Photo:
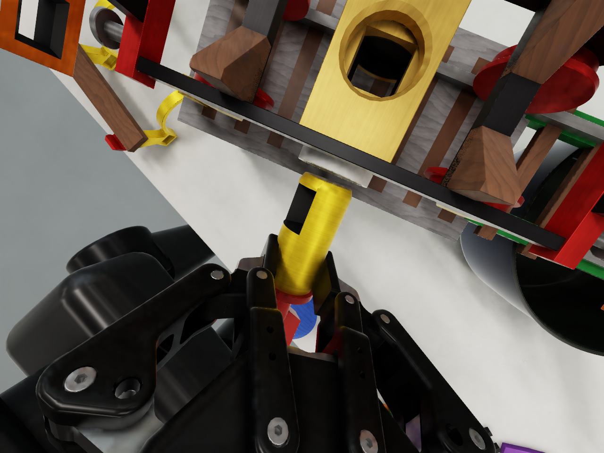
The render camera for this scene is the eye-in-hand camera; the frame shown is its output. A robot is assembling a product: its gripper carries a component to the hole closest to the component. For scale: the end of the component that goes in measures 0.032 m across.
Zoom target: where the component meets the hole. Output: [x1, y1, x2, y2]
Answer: [220, 110, 470, 360]
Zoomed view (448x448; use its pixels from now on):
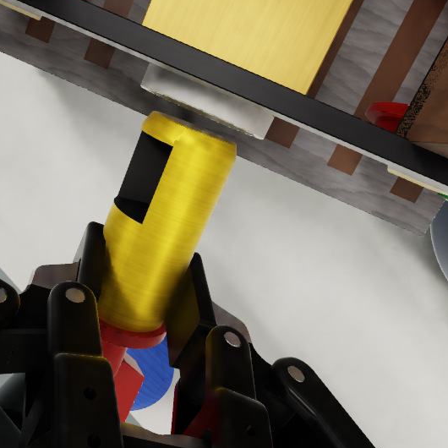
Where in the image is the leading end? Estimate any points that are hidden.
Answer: (194, 127)
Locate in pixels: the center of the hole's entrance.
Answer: (201, 112)
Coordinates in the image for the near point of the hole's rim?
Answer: (202, 111)
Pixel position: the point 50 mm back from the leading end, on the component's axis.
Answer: (139, 262)
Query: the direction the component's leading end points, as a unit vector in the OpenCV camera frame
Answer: [0.36, -0.89, -0.27]
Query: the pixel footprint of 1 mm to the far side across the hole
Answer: 0.1
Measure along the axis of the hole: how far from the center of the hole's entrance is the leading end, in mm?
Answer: 5.0 mm
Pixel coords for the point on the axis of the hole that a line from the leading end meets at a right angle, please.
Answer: (195, 127)
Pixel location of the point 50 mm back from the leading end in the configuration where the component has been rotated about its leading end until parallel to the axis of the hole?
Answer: (134, 262)
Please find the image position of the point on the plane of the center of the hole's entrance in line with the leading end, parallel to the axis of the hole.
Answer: (201, 112)
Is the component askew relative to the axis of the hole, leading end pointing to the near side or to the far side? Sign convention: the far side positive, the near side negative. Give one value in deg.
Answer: -2
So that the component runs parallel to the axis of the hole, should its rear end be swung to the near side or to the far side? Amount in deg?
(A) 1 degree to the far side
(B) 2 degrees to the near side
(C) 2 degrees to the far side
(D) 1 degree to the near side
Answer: B
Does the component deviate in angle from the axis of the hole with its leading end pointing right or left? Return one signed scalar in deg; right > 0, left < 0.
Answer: -2
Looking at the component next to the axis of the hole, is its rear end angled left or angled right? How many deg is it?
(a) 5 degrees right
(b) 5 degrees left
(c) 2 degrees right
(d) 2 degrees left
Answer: c
